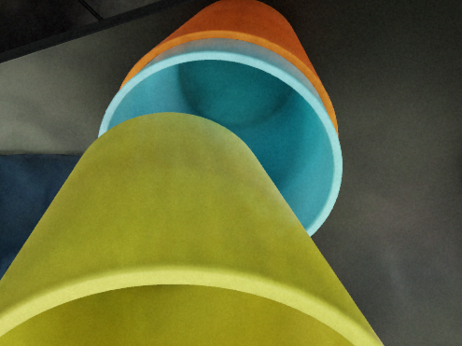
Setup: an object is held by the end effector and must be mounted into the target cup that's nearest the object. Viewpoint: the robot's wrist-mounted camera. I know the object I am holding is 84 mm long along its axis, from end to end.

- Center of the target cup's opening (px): x=215, y=167
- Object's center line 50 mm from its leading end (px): x=169, y=327
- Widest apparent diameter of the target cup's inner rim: 233 px
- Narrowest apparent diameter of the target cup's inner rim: 198 px
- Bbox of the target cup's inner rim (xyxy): [103, 60, 333, 259]
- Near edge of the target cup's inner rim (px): x=244, y=63
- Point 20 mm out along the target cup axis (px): x=207, y=203
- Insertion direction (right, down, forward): [0.17, -0.39, 0.91]
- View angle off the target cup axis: 32°
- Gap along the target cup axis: 25.4 mm
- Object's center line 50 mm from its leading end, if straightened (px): x=125, y=336
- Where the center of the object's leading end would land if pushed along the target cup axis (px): x=183, y=155
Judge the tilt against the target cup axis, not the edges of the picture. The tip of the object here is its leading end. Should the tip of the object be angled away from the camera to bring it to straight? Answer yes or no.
no
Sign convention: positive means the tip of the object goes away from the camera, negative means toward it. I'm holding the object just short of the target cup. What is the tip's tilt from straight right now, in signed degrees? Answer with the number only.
6
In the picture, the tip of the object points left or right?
left
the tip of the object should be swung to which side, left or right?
right
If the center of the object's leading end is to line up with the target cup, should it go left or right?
Right
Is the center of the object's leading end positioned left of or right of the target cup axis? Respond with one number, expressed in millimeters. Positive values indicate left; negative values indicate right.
+10.9
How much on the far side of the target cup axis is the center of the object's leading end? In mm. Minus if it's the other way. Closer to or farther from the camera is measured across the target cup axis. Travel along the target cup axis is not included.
-1.0
